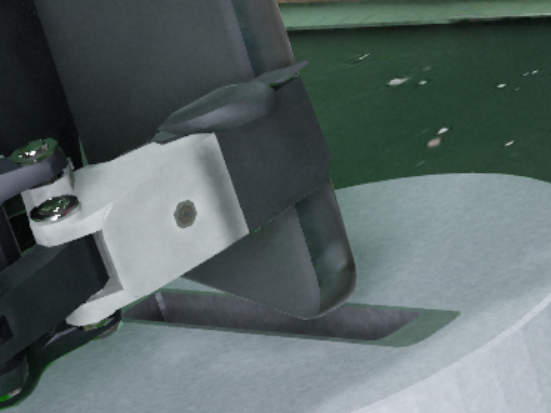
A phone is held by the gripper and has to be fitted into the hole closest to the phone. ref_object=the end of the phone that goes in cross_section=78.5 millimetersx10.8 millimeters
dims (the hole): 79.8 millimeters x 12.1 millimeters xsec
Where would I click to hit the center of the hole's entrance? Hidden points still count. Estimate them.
(263, 315)
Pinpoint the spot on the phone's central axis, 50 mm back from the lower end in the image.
(165, 53)
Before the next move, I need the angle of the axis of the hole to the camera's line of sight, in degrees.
71°
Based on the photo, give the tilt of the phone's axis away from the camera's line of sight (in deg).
68°
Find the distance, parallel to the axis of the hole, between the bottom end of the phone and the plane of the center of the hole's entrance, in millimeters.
6.0 mm
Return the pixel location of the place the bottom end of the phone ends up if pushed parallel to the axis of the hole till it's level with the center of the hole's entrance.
(249, 312)
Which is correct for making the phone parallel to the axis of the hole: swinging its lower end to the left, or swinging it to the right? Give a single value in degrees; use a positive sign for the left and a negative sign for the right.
-1
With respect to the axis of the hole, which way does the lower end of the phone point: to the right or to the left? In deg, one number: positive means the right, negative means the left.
-1
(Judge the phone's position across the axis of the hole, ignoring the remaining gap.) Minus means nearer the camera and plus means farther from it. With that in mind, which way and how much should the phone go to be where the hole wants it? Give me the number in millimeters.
-4.1 mm
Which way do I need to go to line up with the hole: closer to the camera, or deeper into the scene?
Closer to the camera.
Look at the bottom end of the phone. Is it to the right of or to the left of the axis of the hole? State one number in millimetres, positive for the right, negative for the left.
-2.3
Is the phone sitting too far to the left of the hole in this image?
Yes
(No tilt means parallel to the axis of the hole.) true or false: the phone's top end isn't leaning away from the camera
true
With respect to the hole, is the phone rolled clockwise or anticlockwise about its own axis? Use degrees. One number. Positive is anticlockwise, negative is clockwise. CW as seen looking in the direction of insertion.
-10
